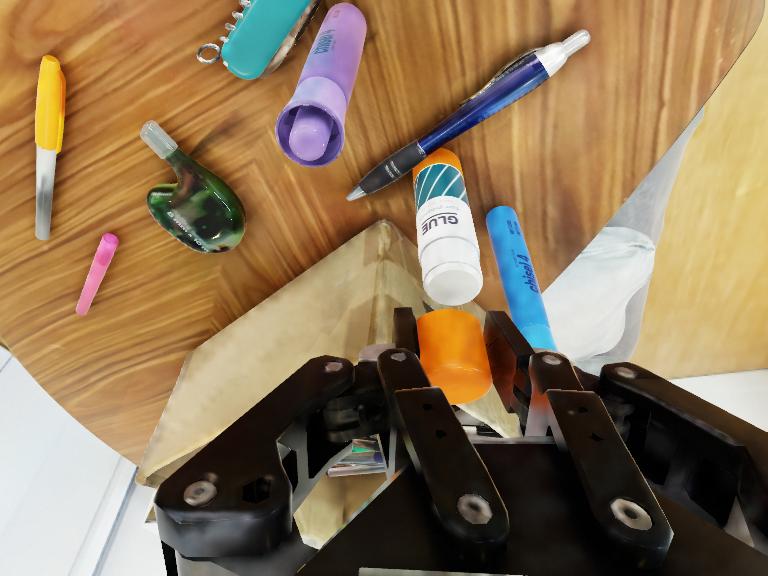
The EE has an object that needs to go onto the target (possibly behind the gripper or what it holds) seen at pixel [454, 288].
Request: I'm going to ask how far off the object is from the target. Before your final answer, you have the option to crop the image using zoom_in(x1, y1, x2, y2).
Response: zoom_in(350, 230, 540, 420)
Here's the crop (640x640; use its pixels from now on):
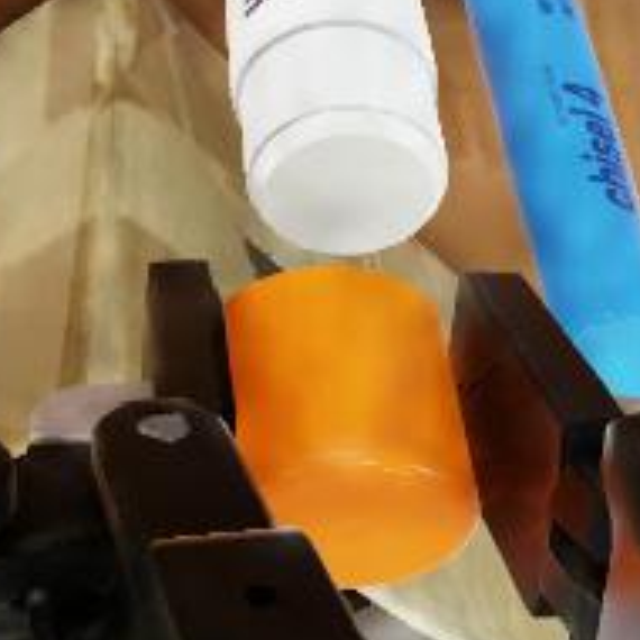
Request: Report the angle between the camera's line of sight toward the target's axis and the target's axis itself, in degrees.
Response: 45 degrees
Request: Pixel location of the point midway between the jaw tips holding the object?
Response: (322, 343)
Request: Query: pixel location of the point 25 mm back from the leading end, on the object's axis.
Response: (343, 530)
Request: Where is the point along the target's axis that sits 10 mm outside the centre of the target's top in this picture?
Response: (358, 256)
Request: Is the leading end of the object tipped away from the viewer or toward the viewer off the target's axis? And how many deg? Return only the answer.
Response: toward, 3 degrees
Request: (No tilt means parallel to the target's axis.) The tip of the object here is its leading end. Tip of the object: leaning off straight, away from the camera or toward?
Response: Toward
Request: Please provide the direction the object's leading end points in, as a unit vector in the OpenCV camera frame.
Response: [0.01, -0.73, 0.68]
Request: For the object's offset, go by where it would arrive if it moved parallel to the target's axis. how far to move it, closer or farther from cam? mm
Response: closer, 5.0 mm
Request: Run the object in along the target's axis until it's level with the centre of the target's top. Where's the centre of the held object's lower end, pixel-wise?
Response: (311, 230)
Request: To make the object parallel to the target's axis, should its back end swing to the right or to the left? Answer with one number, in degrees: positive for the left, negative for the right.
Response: 1
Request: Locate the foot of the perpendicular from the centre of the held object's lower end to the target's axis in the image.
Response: (364, 306)
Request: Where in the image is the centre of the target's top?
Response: (350, 197)
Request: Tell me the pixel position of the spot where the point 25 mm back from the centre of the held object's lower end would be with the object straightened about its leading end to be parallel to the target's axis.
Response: (340, 523)
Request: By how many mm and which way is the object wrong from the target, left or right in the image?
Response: 5.2 mm left
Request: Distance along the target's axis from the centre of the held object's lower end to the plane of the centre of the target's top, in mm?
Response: 17.9 mm
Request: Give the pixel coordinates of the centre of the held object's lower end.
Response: (322, 339)
